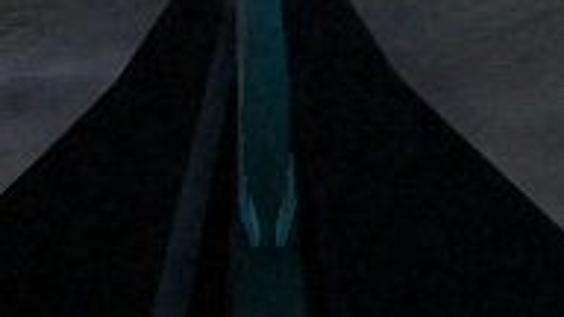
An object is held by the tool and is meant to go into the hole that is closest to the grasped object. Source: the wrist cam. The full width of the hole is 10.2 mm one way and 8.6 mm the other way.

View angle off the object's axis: 35°
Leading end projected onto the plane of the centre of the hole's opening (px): (268, 266)
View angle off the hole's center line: 27°
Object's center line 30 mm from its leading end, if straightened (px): (267, 98)
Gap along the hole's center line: 7.5 mm
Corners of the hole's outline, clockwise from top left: (242, 206), (314, 201), (320, 265), (244, 270)
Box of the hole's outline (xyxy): [242, 201, 320, 270]
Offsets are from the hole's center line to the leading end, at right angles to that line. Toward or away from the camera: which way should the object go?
Away from the camera
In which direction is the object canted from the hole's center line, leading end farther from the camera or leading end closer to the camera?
Closer
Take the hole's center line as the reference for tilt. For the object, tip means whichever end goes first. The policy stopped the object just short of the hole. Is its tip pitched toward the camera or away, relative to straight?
Its tip is pitched toward the camera.
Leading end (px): (268, 237)
